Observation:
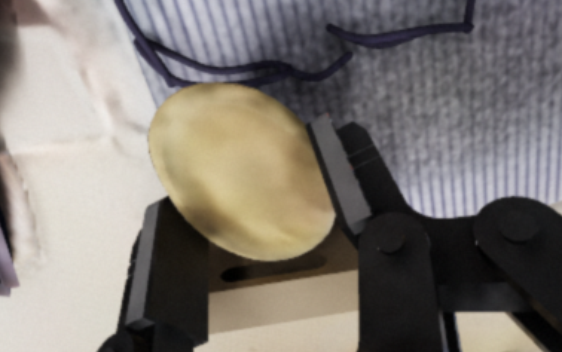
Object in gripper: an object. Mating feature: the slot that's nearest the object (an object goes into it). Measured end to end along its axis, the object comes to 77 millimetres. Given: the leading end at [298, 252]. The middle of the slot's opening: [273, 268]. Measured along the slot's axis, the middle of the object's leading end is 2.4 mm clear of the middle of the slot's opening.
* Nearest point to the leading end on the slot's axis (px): [273, 262]
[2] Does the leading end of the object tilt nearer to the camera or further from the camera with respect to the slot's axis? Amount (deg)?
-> 18 degrees further
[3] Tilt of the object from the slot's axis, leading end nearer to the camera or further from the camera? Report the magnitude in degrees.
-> 18 degrees further
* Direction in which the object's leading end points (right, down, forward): [0.36, 0.68, 0.63]
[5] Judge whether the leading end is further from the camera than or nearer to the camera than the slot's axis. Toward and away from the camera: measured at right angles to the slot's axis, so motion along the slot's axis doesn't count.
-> Further
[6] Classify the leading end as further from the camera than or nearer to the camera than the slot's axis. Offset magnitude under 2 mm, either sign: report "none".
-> Further
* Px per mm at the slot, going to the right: 2.8
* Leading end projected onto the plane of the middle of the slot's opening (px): [299, 257]
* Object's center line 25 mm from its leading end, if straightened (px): [290, 193]
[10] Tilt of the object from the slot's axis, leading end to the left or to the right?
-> Right
